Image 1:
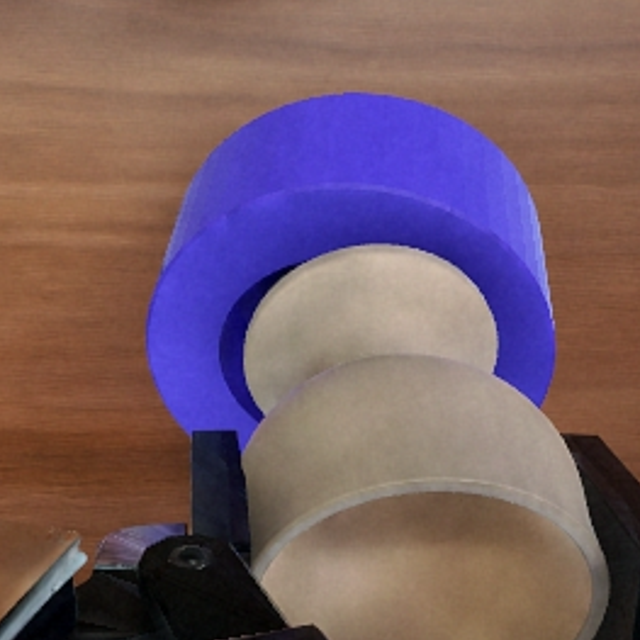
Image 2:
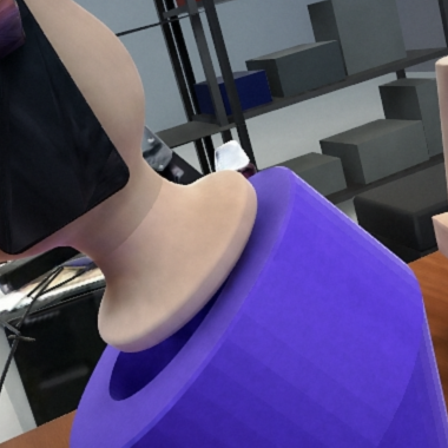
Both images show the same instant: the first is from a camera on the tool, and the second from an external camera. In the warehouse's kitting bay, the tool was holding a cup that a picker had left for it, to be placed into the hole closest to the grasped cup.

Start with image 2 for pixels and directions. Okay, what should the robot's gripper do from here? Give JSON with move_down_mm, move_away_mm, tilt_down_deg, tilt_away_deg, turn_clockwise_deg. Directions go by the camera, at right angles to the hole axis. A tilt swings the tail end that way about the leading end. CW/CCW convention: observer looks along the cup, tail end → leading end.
{"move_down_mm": 7.3, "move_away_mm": 3.6, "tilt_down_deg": 2, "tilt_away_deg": 9, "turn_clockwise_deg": 0}
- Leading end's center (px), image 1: (366, 345)
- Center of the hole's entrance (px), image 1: (342, 361)
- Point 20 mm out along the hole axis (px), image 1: (335, 438)
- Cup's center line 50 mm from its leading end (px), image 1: (411, 568)
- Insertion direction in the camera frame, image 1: [0.19, -0.63, 0.75]
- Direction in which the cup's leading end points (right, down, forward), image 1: [0.04, -0.61, 0.79]
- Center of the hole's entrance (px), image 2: (175, 303)
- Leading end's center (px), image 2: (184, 264)
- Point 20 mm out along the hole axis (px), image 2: (95, 245)
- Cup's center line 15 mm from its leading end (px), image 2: (126, 217)
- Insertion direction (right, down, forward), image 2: [0.77, 0.60, 0.22]
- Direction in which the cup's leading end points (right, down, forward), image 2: [0.70, 0.62, 0.36]
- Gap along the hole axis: 4.3 mm
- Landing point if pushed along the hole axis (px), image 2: (201, 276)
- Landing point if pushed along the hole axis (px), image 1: (367, 330)
